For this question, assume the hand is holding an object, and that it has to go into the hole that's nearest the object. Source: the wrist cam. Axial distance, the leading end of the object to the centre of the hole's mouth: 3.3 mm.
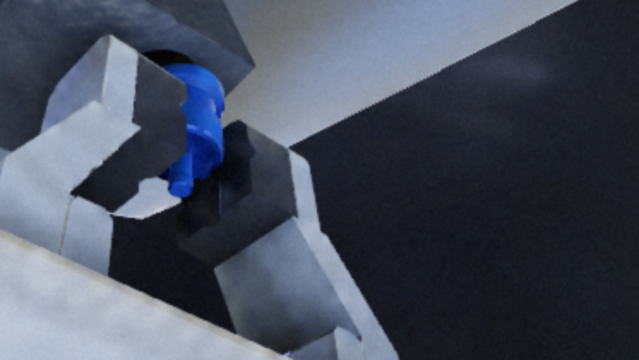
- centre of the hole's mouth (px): (156, 85)
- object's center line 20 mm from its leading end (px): (180, 180)
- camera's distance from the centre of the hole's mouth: 12.2 cm
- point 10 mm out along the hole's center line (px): (168, 123)
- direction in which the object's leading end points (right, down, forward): [0.00, -0.66, 0.75]
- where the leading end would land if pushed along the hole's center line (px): (178, 82)
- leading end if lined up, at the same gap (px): (160, 97)
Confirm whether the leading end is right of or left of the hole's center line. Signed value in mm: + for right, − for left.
3.9
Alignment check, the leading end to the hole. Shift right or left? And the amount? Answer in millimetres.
left, 3.9 mm
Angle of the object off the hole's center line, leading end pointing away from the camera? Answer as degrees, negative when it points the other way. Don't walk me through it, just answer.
3
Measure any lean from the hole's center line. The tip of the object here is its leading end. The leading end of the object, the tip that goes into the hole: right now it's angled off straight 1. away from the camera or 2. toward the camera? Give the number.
1
